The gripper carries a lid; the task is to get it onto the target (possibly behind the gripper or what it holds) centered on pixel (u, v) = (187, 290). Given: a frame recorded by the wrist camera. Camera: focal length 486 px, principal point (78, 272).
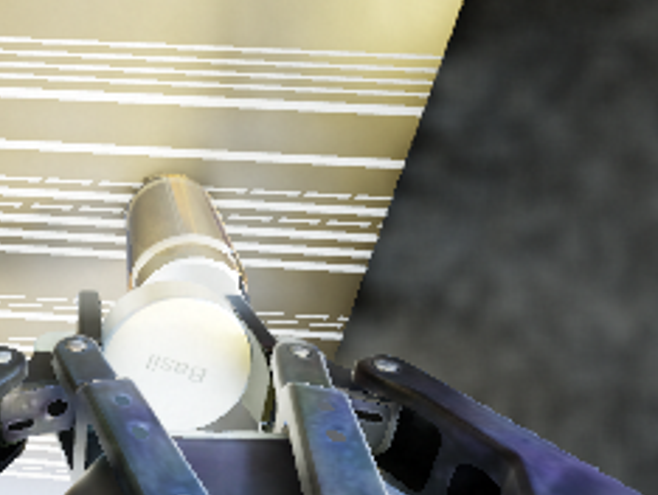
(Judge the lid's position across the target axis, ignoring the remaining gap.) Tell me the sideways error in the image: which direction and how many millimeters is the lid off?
Left, 10 mm
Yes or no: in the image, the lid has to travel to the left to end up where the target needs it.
No
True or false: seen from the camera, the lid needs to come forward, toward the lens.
False
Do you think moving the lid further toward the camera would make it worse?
Yes
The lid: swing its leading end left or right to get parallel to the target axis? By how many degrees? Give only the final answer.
right, 6°
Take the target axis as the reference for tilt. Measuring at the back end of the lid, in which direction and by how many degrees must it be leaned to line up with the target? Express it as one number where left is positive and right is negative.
+6°
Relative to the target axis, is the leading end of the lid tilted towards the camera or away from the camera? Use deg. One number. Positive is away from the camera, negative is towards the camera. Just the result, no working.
8
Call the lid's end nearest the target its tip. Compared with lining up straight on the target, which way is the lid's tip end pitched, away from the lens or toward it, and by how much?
Away from the lens, 8°
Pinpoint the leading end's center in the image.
(167, 345)
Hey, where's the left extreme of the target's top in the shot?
(130, 301)
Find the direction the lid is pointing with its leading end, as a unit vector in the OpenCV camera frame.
[0.00, -0.33, 0.95]
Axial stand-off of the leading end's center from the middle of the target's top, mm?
35 mm
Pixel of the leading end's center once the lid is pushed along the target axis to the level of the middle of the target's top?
(158, 289)
